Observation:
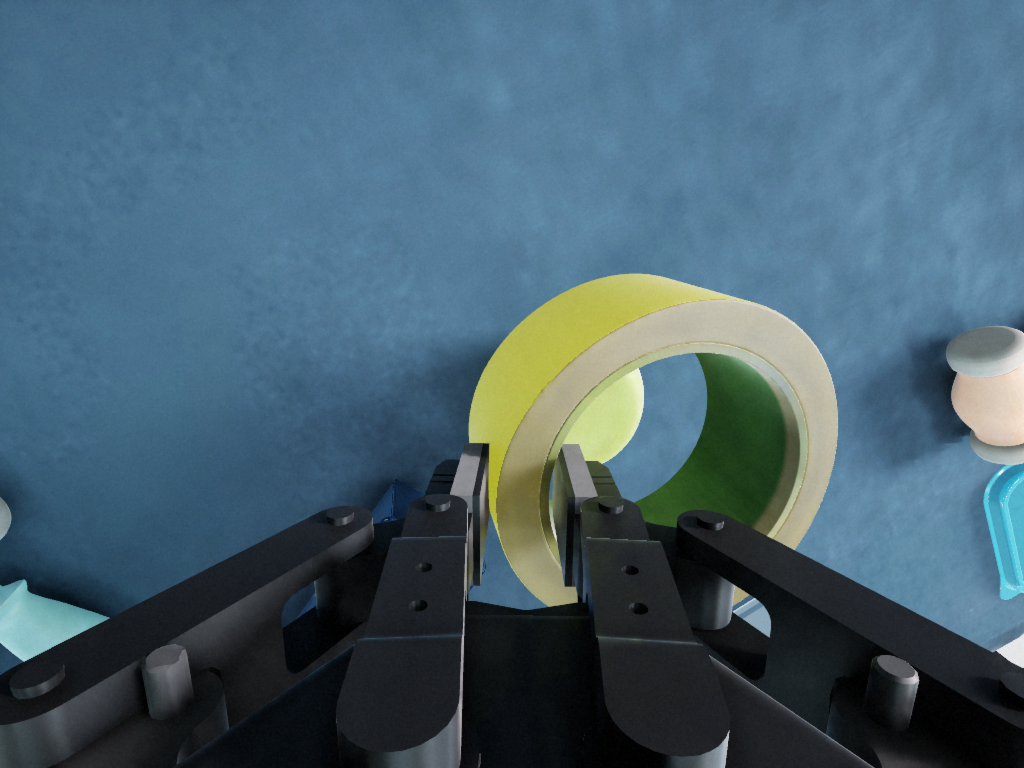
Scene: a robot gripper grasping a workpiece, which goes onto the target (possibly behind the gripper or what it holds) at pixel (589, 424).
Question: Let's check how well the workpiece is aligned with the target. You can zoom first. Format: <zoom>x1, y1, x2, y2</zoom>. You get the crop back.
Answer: <zoom>380, 190, 870, 680</zoom>
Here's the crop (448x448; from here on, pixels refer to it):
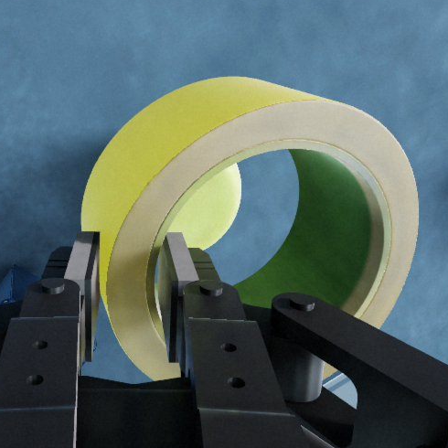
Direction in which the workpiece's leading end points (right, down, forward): [-0.22, -0.31, 0.92]
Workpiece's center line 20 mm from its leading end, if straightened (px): [231, 228]
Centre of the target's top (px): [191, 214]
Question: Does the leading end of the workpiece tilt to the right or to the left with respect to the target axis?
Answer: Left
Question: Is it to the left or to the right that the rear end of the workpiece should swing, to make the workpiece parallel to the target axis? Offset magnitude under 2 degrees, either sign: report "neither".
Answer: Left
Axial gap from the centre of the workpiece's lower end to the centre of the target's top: 10 mm
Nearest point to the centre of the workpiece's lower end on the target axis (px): [198, 223]
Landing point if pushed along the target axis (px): [204, 199]
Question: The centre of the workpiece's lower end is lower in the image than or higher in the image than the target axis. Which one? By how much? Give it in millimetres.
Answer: 6 mm higher
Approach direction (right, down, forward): [-0.17, -0.31, 0.94]
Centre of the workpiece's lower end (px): [212, 207]
